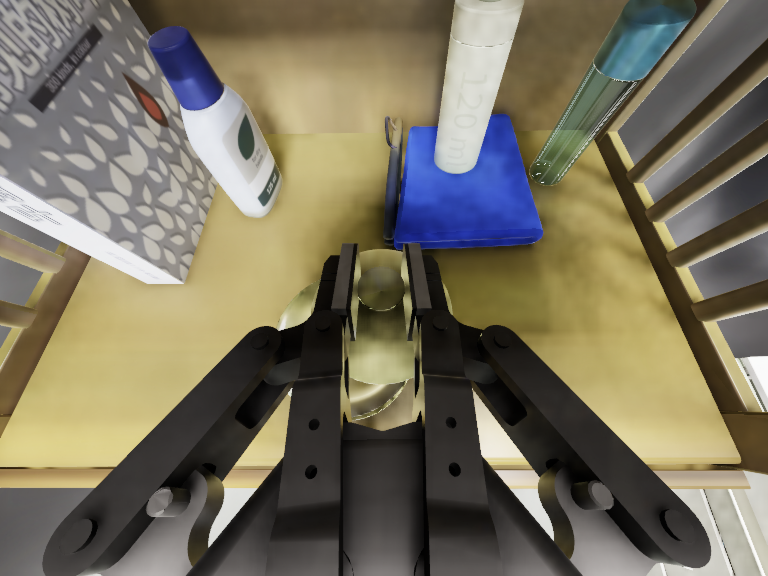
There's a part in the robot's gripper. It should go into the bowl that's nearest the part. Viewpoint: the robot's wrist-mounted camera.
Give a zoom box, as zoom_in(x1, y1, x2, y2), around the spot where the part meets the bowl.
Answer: zoom_in(210, 80, 570, 440)
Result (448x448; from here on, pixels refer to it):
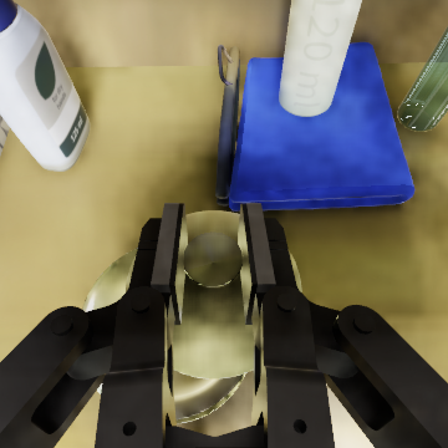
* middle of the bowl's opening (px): (166, 321)
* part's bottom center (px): (213, 286)
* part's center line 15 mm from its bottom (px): (213, 273)
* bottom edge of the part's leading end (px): (213, 379)
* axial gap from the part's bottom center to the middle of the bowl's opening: 29.4 mm
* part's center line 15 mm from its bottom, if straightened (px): (212, 273)
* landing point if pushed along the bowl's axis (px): (215, 304)
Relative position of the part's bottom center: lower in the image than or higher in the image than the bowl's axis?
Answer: higher
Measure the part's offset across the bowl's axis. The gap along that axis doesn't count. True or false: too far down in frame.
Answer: False
